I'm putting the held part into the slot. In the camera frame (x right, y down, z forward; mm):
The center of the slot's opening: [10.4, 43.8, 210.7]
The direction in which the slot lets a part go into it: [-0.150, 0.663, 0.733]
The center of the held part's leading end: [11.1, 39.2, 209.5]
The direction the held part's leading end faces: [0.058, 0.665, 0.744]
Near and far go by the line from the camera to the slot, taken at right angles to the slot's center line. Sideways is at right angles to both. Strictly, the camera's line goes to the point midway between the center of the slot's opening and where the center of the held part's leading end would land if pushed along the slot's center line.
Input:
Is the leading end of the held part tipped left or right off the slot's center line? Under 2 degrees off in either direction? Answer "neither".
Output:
right
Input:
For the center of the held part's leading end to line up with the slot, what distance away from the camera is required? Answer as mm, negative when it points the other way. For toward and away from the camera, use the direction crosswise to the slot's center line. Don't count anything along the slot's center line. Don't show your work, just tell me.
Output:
-2.5
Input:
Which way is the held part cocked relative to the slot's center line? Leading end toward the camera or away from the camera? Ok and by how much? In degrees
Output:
away, 4.3 degrees
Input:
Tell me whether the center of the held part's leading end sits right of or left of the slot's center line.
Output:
left
